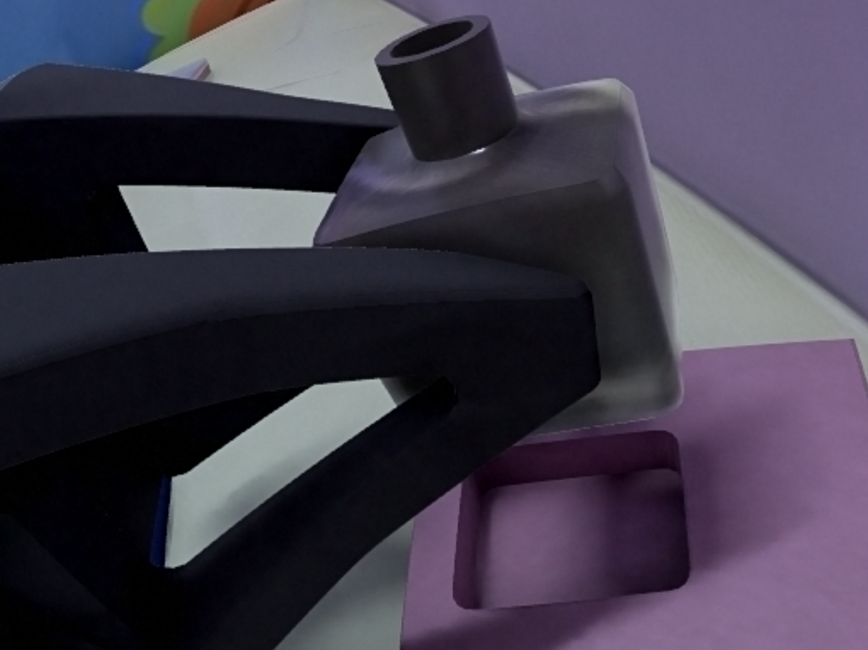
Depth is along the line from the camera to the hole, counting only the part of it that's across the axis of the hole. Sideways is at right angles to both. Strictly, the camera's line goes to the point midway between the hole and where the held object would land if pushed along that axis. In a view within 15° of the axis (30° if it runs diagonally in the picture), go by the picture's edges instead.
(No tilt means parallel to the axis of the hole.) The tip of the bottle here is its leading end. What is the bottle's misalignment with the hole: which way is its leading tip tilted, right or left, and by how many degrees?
Right, 4 degrees

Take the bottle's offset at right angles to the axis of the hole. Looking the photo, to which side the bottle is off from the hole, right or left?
Right

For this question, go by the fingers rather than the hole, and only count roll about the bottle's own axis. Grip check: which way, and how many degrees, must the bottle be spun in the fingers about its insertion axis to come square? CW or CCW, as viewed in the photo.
CCW 12°
